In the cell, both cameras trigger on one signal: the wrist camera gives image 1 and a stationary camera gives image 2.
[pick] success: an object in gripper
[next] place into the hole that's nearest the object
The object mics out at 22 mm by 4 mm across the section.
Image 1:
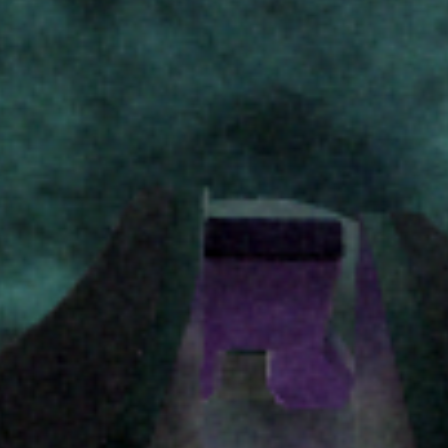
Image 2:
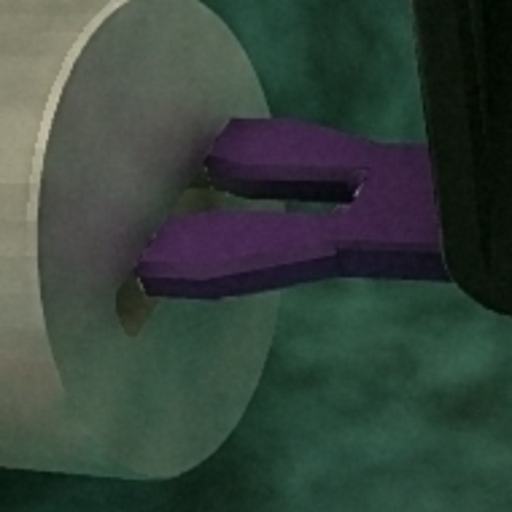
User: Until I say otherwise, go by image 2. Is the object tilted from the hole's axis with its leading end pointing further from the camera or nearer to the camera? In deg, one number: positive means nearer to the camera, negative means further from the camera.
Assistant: 1
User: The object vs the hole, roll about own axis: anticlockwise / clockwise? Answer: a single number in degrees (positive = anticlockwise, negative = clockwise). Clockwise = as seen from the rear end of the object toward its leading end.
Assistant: 1
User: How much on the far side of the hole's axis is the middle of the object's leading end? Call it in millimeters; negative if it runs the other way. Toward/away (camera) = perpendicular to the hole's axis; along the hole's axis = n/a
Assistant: 0.3
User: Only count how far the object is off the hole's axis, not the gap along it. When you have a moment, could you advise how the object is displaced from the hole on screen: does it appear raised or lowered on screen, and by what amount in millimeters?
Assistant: Raised, 2.9 mm
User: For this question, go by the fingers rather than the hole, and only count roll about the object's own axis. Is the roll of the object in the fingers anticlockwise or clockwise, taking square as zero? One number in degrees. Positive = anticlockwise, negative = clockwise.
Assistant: 1
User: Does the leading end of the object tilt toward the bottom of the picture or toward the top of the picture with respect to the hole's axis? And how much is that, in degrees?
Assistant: 0 degrees
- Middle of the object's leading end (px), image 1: (241, 393)
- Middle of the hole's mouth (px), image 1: (261, 376)
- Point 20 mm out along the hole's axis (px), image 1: (275, 301)
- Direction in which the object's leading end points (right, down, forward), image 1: [-0.08, 0.63, 0.77]
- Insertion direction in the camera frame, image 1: [-0.09, 0.62, 0.78]
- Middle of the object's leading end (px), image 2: (184, 204)
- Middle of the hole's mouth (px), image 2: (177, 237)
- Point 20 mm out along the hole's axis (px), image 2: (388, 244)
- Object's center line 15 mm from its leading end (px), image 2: (343, 208)
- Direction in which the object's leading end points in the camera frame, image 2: [-0.93, -0.07, 0.35]
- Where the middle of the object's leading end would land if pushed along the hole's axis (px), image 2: (179, 203)
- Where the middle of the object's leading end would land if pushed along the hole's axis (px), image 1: (241, 395)
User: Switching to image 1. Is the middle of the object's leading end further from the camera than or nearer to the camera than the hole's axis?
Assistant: Nearer
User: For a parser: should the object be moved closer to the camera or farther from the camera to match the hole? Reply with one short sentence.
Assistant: It should be moved farther from the camera.
